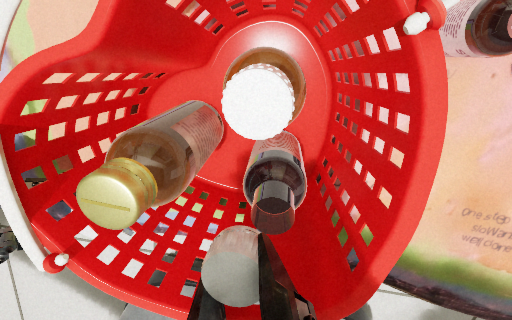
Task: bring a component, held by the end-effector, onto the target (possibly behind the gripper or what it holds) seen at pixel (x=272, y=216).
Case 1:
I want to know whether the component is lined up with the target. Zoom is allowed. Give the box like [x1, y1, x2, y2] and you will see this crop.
[160, 150, 300, 290]
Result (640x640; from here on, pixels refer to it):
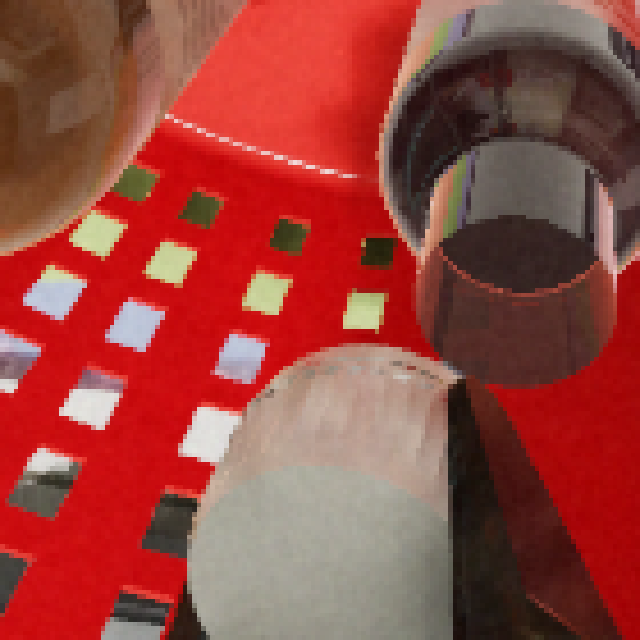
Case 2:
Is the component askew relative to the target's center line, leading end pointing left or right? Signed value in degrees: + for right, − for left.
4
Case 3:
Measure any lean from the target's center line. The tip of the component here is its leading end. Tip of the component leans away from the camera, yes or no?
Yes
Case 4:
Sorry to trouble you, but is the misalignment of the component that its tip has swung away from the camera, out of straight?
Yes
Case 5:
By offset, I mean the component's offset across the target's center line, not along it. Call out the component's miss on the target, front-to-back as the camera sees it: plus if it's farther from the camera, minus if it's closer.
+14 mm
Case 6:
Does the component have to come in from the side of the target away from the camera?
Yes
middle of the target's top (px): (515, 304)
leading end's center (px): (378, 462)
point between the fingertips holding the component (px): (350, 445)
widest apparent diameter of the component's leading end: 275 px
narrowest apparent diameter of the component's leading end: 225 px
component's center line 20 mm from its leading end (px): (337, 590)
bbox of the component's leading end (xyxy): [246, 342, 515, 574]
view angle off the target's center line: 35°
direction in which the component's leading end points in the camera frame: [0.16, -0.30, 0.94]
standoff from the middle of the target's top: 14 mm
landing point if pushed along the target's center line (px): (395, 383)
